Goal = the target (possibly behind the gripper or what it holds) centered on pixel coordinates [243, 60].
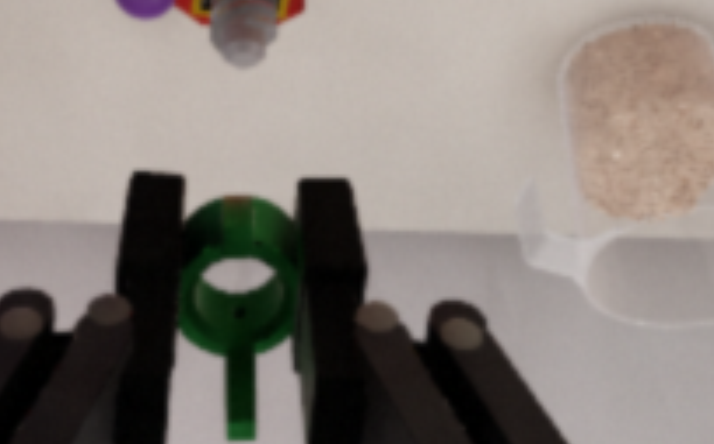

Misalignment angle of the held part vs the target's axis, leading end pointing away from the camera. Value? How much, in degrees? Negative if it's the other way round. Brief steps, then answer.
If it were straight, the held part would be seen about 59° from end-on
It's seen about 35° from end-on
Its rear end leans 59 - 35 = 24° toward the camera, so its leading end points away from the camera
Answer: 24

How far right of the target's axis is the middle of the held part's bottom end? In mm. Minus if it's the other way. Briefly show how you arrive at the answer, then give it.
Leading end at (237, 250), target at (243, 60)
Gap along the axis ≈ 31.5 mm
Pushed straight on, it lands at (241, 68)
Its miss has a component of 1.7 px left
Scale that way ≈ 6.38 px/mm
Offset = 1.7 / 6.38 = 0.3 mm
Answer: -0.3

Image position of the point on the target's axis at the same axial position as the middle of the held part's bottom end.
(239, 242)

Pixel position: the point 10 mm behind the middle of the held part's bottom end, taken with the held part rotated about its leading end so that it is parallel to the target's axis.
(235, 318)
